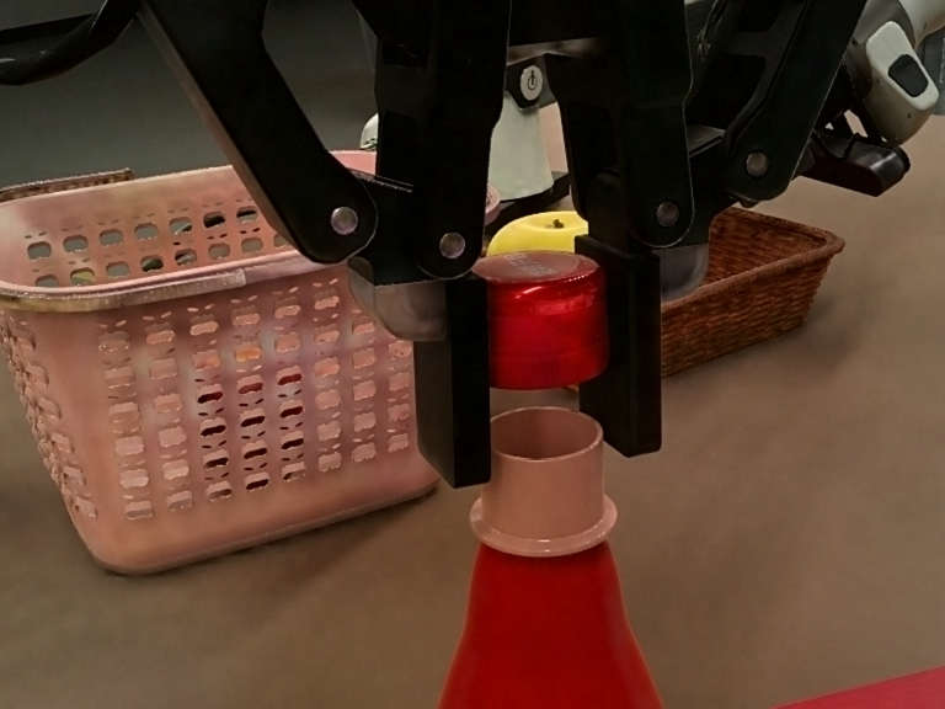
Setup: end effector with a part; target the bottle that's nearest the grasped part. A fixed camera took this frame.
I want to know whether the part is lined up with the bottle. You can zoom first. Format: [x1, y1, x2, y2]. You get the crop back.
[380, 180, 690, 490]
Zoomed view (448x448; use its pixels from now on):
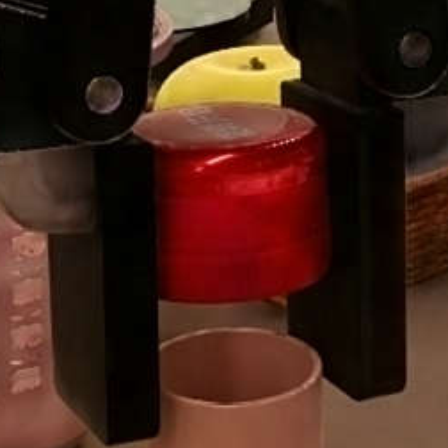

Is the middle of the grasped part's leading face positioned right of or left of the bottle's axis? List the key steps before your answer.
Lower end at (222, 267), bottle at (231, 364)
Gap along the axis ≈ 12.8 mm
Pushed straight on, it lands at (224, 357)
Its miss has a component of 6.9 px left
Scale that way ≈ 7.64 px/mm
Offset = 6.9 / 7.64 = 0.9 mm
Answer: Left

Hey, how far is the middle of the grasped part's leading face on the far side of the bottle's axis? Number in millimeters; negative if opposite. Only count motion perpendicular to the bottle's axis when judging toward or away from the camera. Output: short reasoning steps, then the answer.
Lower end at (222, 267), bottle at (231, 364)
Gap along the axis ≈ 12.8 mm
Pushed straight on, it lands at (224, 357)
Its miss has a component of 6.7 px away from the camera
Scale that way ≈ 3.27 px/mm
Offset = 6.7 / 3.27 = 2.0 mm
Answer: 2.0

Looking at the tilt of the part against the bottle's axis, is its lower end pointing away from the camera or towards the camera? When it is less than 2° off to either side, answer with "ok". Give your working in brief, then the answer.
If it were straight, the part would be seen about 68° from end-on
It's seen about 71° from end-on
Its rear end leans 71 - 68 = 3° away from the camera, so its lower end points towards the camera
Answer: Towards

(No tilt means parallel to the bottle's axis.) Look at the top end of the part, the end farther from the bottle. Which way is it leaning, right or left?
Left

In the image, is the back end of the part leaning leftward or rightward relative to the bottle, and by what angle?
Leftward, 2°

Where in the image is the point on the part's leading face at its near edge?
(222, 304)

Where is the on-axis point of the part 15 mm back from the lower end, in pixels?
(216, 155)

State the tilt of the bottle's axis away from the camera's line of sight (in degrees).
65°

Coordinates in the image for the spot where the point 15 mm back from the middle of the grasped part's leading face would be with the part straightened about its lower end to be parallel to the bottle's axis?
(219, 157)

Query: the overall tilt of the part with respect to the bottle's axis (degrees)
4°
